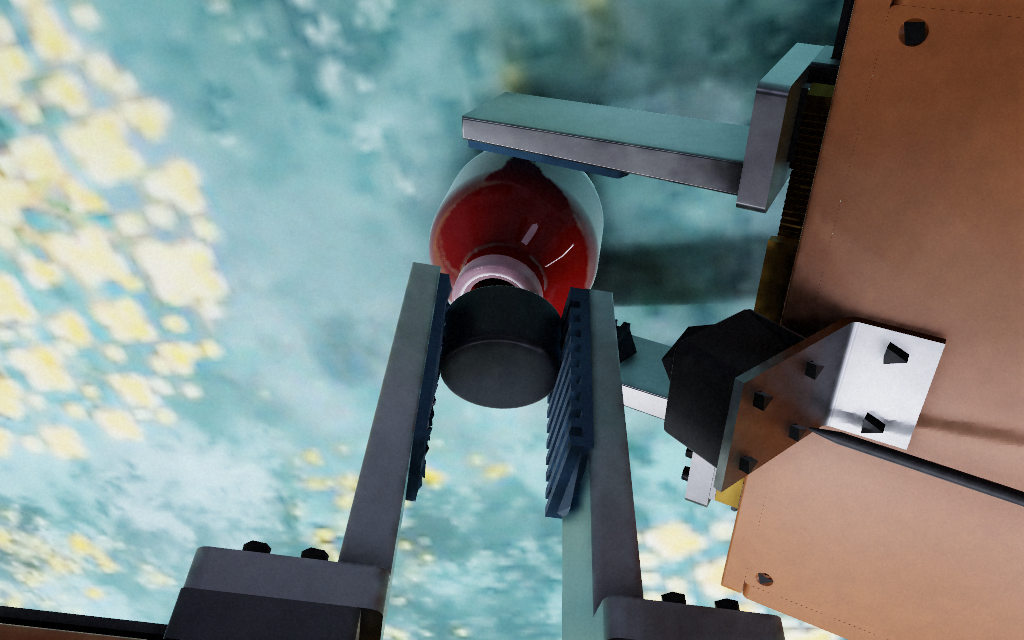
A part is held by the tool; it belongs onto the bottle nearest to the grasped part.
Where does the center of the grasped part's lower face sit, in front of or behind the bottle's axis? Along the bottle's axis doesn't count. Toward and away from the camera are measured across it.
In front
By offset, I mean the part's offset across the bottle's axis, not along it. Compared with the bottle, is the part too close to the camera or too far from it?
Too close
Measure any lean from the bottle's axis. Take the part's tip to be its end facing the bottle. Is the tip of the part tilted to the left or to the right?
The tip is tilted to the left.
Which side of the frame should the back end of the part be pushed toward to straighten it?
Left
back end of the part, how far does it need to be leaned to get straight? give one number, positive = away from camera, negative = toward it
-14°
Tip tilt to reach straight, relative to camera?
14° away from the camera.
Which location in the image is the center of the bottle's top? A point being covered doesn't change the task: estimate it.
(495, 306)
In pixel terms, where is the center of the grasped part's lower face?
(503, 325)
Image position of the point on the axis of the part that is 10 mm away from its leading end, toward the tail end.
(500, 361)
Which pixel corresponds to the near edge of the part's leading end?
(518, 286)
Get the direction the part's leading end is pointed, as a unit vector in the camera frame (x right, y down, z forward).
[0.05, -0.75, 0.66]
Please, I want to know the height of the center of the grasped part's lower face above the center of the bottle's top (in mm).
15.4
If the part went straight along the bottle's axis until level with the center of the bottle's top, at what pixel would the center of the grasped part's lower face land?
(514, 290)
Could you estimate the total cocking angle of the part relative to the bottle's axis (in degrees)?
17
